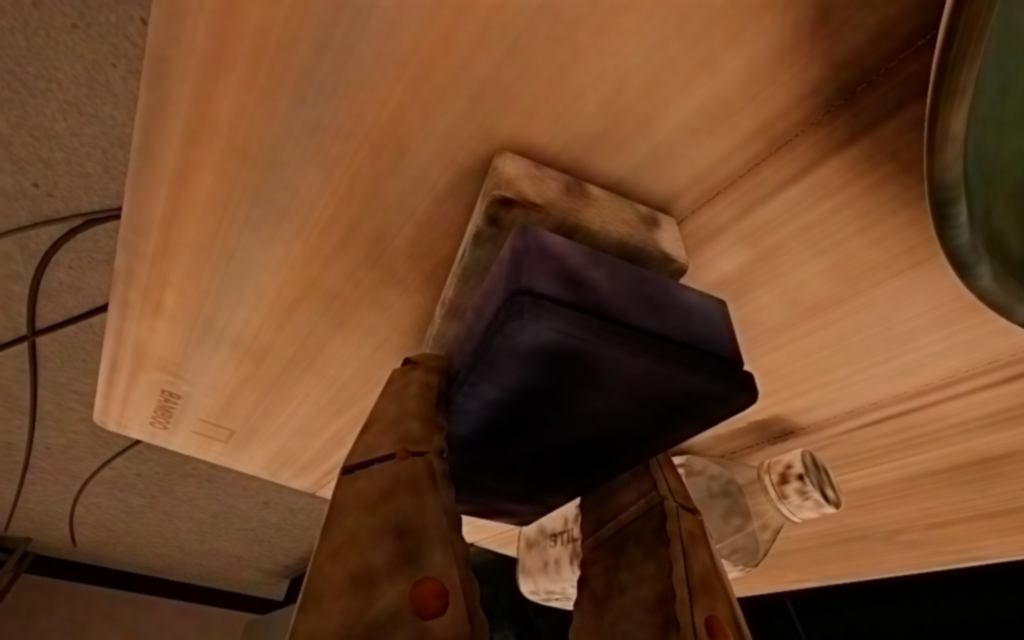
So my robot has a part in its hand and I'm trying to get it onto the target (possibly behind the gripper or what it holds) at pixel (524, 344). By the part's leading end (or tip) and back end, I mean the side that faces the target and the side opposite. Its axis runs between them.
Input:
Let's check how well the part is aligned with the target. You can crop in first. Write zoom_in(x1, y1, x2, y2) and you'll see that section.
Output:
zoom_in(260, 70, 830, 640)
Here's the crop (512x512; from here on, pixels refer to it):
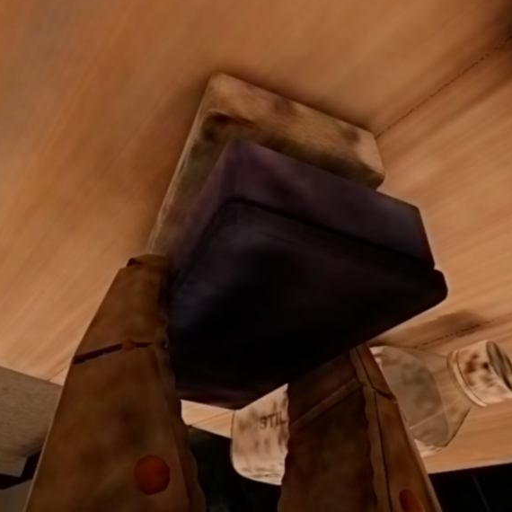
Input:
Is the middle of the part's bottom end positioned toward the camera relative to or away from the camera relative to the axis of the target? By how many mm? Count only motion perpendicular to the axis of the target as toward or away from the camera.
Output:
away, 4.7 mm
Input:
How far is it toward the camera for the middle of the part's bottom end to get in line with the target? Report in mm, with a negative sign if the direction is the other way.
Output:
4.7
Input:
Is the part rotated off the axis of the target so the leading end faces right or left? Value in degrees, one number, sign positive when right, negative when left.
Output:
1
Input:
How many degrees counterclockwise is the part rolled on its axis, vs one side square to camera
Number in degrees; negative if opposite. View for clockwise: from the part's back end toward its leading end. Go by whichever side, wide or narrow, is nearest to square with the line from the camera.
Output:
-22
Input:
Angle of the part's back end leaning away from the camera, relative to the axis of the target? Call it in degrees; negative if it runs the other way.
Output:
4
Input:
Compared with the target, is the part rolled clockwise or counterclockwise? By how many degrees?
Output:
clockwise, 2°
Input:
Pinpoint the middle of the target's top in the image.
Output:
[237, 246]
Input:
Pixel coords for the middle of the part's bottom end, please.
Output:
[237, 279]
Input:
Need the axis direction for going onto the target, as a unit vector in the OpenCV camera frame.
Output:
[0.07, -0.74, 0.67]
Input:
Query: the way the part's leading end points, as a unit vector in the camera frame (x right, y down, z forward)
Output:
[0.08, -0.78, 0.63]
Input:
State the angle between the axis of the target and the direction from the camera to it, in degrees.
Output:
51°
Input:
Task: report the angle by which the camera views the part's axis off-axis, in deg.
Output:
59°
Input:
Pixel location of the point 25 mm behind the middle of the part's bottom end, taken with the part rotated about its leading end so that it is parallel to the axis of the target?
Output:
[233, 340]
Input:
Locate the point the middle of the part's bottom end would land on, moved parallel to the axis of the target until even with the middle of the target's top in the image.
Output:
[239, 253]
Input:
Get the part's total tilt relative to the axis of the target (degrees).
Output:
4°
